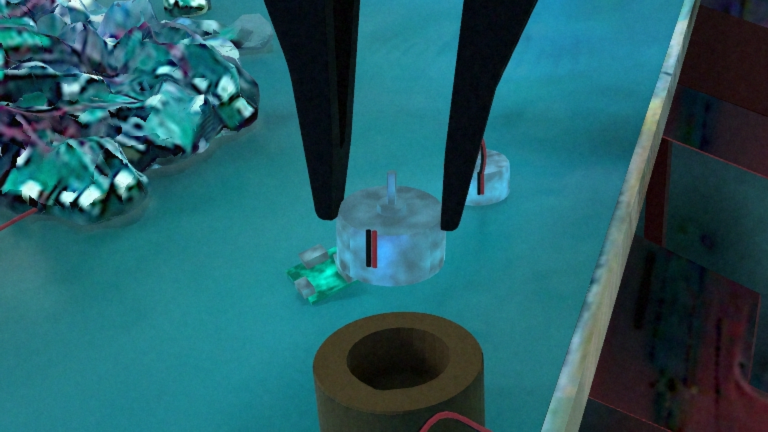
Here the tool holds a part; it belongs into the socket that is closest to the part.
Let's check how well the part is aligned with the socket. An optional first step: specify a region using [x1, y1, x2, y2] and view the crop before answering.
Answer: [250, 112, 570, 432]
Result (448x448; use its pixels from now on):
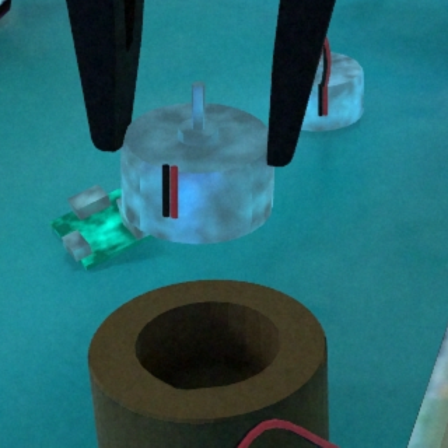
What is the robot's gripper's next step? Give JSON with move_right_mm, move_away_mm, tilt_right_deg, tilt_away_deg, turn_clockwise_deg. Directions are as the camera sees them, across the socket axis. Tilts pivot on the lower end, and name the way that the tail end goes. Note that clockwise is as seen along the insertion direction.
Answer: {"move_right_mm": 0.0, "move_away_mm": 0.3, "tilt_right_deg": -4, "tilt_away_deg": 2, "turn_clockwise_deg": 0}
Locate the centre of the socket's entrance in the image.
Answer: [206, 344]
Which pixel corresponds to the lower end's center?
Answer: [197, 202]
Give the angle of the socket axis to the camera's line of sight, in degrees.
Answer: 54°
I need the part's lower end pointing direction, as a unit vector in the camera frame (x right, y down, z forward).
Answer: [-0.01, 0.87, 0.49]
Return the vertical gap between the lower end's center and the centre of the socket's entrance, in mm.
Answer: 28 mm
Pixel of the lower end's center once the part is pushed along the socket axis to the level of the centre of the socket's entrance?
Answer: [207, 345]
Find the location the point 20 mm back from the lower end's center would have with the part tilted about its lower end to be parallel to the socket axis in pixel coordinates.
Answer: [189, 88]
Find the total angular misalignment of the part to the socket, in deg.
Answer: 4°
